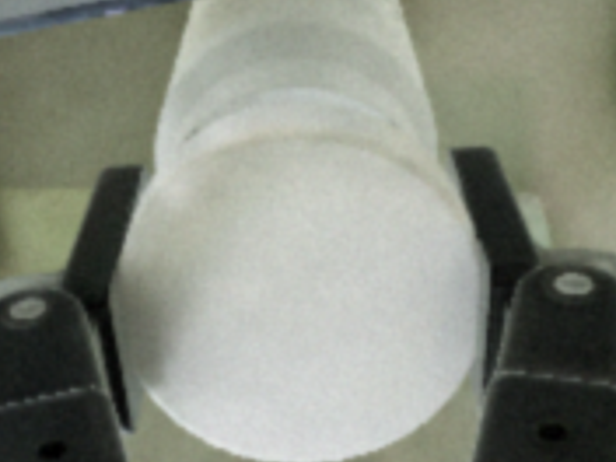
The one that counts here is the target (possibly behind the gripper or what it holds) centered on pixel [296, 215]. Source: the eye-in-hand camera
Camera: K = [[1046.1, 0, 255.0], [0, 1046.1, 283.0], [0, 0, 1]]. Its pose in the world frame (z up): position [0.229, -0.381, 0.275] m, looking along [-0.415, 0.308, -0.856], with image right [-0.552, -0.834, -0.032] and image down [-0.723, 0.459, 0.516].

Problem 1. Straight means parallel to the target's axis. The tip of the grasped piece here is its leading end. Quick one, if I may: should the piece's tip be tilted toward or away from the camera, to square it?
Toward
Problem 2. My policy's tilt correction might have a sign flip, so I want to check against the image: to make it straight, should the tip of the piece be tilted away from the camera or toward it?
The tip should be tilted toward the camera.
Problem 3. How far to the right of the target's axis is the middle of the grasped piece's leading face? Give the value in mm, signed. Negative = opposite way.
0
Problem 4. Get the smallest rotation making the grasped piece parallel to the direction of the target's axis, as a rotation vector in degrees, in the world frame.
[-3, -4, 0]
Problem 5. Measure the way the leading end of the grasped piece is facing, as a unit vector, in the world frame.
[-0.08, 0.06, -1.00]
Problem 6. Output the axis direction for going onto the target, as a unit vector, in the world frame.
[0.00, 0.00, -1.00]
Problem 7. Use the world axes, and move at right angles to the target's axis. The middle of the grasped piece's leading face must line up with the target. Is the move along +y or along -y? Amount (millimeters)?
+y, 1 mm
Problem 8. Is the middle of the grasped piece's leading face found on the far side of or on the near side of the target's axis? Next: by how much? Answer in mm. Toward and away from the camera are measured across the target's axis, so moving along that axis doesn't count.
near side, 1 mm
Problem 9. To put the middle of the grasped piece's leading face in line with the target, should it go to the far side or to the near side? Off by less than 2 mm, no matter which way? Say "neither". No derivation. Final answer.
neither
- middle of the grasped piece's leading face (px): [299, 268]
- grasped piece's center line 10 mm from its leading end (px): [300, 301]
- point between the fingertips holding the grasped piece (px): [297, 207]
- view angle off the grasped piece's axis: 25°
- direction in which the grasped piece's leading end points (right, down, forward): [0.03, -0.43, 0.90]
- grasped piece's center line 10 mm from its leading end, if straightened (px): [299, 308]
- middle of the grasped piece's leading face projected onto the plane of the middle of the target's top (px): [299, 211]
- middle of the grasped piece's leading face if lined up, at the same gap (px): [296, 272]
